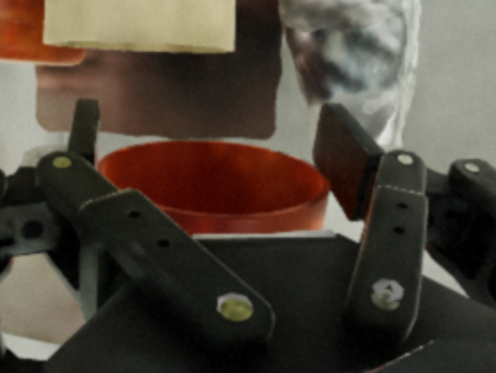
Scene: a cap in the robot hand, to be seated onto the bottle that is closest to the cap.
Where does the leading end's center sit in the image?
[213, 170]
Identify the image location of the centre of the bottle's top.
[139, 47]
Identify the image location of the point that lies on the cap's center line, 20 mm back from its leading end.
[207, 228]
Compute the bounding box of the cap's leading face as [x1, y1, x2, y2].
[95, 139, 329, 217]
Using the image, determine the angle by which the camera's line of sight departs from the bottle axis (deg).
87.4 degrees
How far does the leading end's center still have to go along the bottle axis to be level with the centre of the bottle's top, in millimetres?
38.6 mm
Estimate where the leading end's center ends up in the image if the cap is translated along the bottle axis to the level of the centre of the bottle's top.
[219, 46]
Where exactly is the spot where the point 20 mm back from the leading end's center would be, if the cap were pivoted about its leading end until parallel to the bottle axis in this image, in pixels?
[209, 230]
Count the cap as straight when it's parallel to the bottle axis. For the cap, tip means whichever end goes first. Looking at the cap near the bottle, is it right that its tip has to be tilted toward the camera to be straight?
No
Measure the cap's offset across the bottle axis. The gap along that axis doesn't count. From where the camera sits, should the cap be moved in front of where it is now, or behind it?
behind
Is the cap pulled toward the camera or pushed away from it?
pulled
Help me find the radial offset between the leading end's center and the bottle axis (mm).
36.0 mm
